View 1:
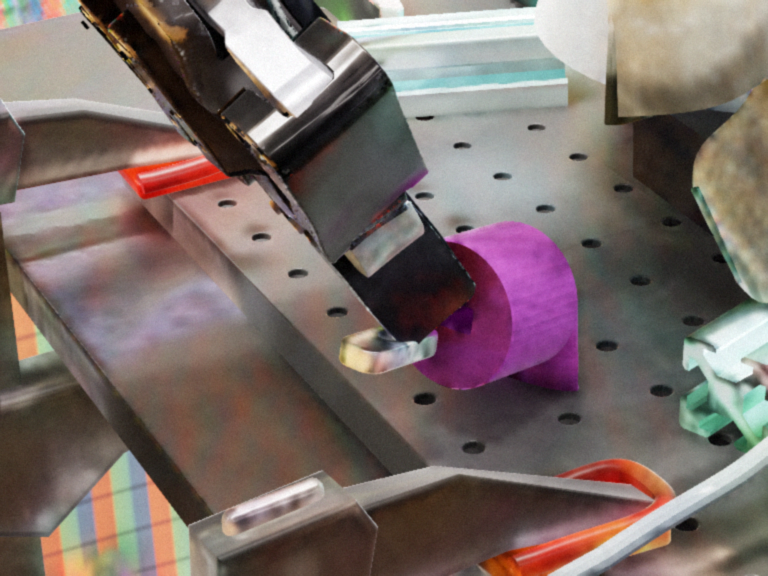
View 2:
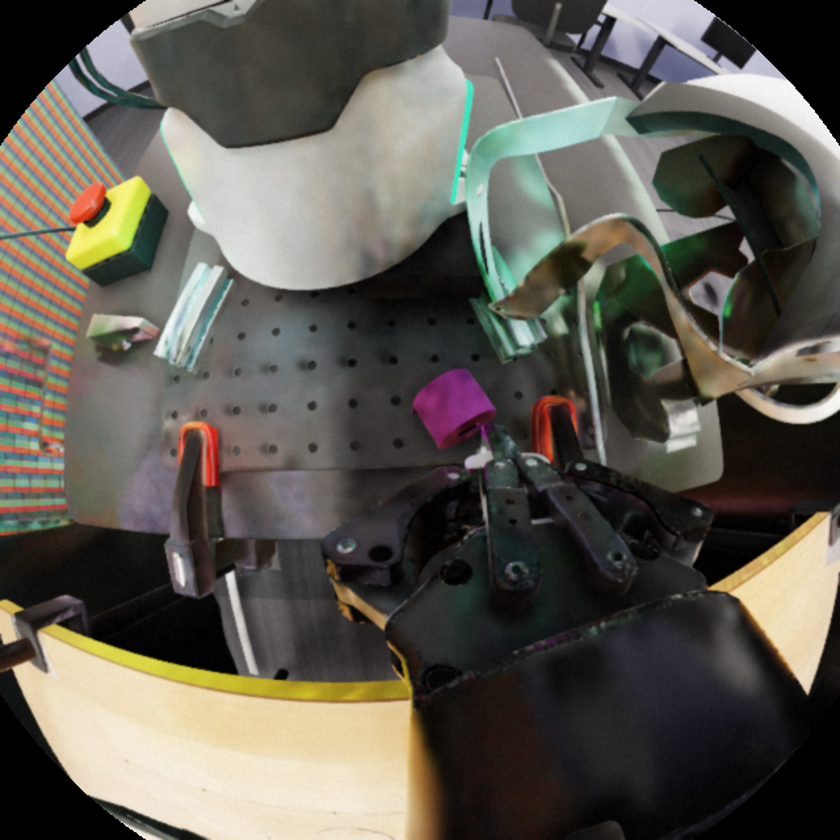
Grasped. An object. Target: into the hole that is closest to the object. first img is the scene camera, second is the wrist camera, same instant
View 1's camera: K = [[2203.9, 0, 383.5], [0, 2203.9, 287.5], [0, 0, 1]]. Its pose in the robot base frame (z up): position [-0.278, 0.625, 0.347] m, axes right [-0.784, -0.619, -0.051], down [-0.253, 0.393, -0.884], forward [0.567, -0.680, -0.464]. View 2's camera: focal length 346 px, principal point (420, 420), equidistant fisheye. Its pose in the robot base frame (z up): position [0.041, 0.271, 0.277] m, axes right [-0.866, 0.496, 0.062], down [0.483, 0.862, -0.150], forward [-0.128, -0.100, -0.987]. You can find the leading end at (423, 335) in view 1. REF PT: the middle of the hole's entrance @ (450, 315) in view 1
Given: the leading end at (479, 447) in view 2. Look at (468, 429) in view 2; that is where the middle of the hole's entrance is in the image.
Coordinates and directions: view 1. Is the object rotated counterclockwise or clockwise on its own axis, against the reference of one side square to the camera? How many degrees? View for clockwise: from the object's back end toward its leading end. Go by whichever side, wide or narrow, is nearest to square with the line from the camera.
Clockwise, 32 degrees
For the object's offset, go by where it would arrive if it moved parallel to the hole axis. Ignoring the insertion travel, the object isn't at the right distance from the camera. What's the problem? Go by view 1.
It's too far from the camera.
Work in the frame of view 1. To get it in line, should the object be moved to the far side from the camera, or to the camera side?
To the camera side, 0.8 mm.
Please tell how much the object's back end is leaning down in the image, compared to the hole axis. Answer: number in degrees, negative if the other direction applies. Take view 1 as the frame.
0
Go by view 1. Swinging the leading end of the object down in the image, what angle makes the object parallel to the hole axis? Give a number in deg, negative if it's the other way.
0
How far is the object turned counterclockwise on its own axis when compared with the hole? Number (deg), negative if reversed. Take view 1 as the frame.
-2
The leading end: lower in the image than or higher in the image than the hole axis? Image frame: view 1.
Lower
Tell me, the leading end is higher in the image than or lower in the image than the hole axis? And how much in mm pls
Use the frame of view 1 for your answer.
Lower, 2.5 mm
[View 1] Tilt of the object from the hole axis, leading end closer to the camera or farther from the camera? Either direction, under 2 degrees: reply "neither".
neither
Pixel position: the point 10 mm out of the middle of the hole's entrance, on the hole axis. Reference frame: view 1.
(424, 323)
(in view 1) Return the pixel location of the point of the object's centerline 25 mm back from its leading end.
(354, 357)
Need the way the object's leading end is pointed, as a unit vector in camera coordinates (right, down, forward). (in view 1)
[0.62, -0.18, 0.76]
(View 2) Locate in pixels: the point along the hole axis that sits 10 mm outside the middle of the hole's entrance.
(478, 445)
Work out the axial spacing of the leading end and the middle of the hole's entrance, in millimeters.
10.6 mm
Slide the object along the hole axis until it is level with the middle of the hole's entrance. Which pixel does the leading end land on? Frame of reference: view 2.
(468, 430)
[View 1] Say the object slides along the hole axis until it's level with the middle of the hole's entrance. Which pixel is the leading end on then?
(451, 326)
